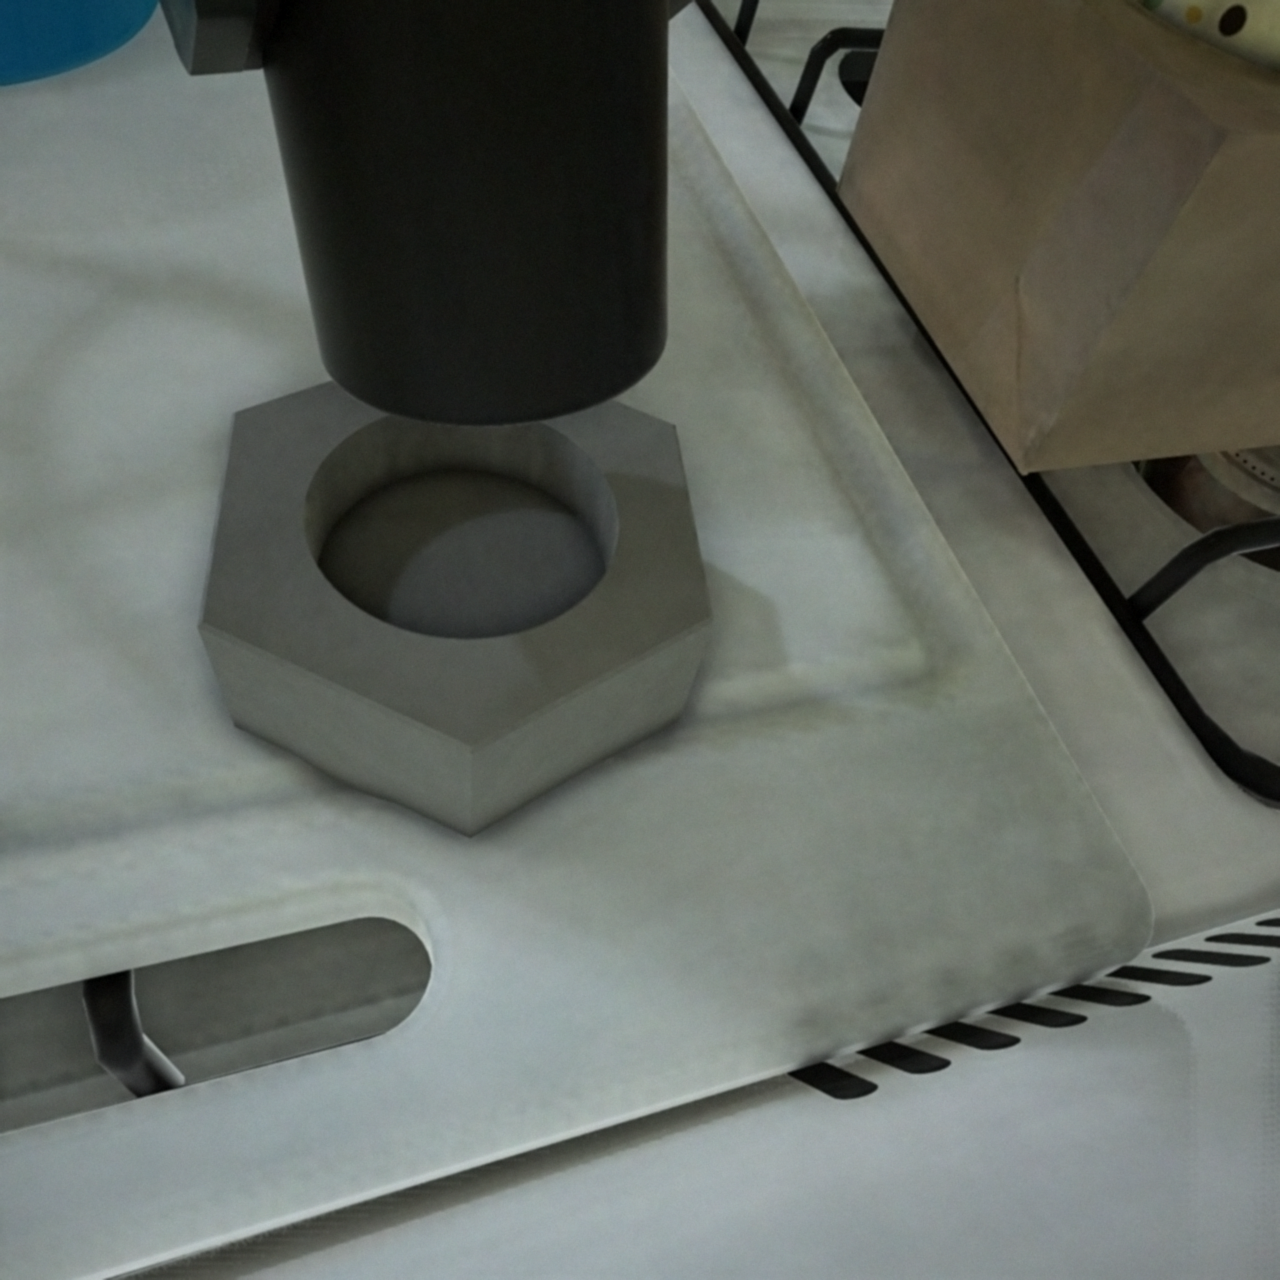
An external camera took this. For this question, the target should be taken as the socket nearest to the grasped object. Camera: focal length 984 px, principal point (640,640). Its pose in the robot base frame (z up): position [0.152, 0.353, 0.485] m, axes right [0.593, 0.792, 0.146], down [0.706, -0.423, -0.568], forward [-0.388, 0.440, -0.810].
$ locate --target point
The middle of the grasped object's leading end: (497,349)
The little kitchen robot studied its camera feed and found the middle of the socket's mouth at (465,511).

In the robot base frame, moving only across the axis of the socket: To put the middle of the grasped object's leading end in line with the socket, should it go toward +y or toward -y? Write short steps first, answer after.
Move to the right ≈ -3.7 mm, along [0.54, 0.84, 0.00]
Move away from the viewer ≈ -2.8 mm, along [-0.84, 0.54, 0.00]
y: -3.7 × 0.84 + -2.8 × 0.54 = -4.6 mm
Answer: -y

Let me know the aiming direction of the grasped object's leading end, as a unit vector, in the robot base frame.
[0.27, -0.02, -0.96]

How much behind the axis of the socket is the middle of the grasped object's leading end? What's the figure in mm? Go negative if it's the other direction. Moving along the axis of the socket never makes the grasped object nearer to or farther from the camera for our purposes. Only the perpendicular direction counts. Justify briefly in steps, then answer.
Leading end at (497,349), socket at (465,511)
Gap along the axis ≈ 26.3 mm
Pushed straight in, it lands at (492,497)
Its miss has a component of 14.5 px away from the viewer
Scale that way ≈ 5.25 px/mm
Offset = 14.5 / 5.25 = 2.8 mm
Answer: 2.8

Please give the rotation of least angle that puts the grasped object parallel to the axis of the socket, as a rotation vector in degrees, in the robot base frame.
[1, 16, 0]

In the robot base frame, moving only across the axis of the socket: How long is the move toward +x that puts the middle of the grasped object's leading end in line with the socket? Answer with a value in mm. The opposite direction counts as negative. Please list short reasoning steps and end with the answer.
Move to the right ≈ -3.7 mm, along [0.54, 0.84, 0.00]
Move away from the viewer ≈ -2.8 mm, along [-0.84, 0.54, 0.00]
x: -3.7 × 0.54 + -2.8 × -0.84 = 0.4 mm
Answer: 0.4

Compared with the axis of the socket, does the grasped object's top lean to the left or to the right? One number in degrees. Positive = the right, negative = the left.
-7

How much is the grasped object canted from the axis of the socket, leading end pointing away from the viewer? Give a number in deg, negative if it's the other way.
-14

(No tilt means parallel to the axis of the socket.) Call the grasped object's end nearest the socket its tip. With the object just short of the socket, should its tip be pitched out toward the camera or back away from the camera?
Back away from the camera
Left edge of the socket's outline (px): (303,504)
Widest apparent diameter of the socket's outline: 314 px
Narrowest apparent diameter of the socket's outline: 234 px
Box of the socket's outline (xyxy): [304, 404, 618, 638]
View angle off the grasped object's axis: 65 degrees
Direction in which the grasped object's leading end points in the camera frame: [0.00, 0.75, 0.66]
